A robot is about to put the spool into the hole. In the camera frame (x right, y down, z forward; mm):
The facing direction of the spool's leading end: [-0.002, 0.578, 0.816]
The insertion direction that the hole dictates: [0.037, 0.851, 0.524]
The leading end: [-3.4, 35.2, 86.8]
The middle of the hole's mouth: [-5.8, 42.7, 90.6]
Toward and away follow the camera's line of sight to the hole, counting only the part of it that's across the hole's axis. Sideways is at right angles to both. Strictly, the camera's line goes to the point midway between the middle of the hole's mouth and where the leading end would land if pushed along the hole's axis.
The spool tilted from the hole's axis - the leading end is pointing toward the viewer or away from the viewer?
Away
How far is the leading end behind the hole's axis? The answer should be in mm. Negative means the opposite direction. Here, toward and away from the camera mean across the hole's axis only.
+0.3
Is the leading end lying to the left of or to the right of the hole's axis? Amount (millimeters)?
Right, 2.8 mm
